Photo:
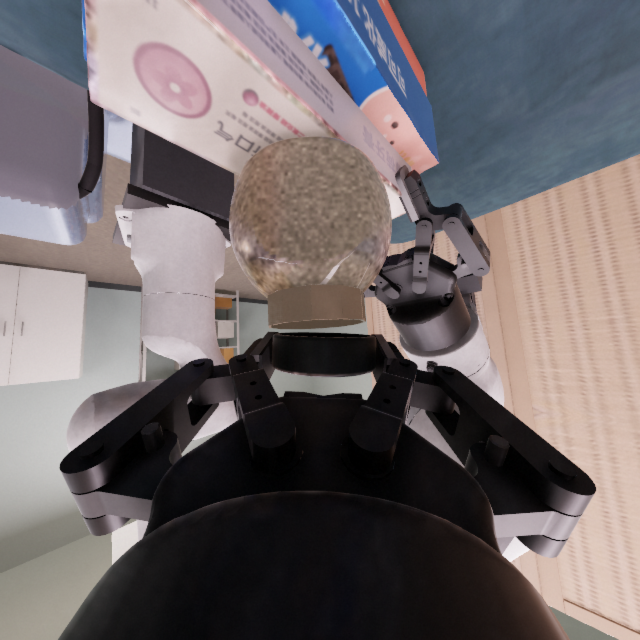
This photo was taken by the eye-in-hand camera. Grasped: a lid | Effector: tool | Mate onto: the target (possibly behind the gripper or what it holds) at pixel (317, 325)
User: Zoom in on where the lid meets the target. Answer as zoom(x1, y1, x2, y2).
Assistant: zoom(210, 260, 430, 480)
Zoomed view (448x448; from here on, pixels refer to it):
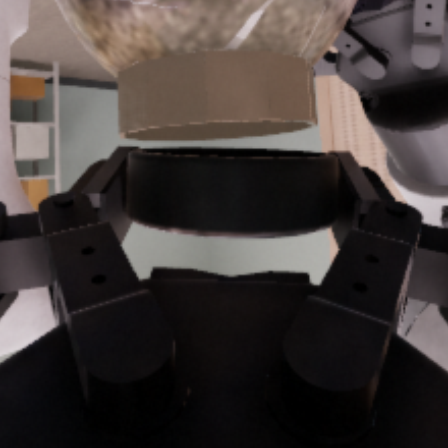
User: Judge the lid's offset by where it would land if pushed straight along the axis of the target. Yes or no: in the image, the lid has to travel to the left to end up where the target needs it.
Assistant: Yes
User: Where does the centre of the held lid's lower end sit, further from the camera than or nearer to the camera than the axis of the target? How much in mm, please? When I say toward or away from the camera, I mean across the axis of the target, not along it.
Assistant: Can't tell exactly from this view: probably between 12 mm nearer and 15 mm further. I'd look again from closer, or from another side.
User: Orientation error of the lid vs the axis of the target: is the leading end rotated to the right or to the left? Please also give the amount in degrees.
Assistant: 4.5 deg right
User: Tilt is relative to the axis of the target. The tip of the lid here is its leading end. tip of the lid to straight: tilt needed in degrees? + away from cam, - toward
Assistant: +5.5°
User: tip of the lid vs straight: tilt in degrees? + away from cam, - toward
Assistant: -5.5°
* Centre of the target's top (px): (218, 132)
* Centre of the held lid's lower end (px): (232, 151)
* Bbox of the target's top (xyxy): [119, 119, 317, 141]
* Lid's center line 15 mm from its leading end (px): (231, 198)
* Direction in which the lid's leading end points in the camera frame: [0.02, -1.00, 0.02]
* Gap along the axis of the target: 5 mm
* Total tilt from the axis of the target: 7.1 deg
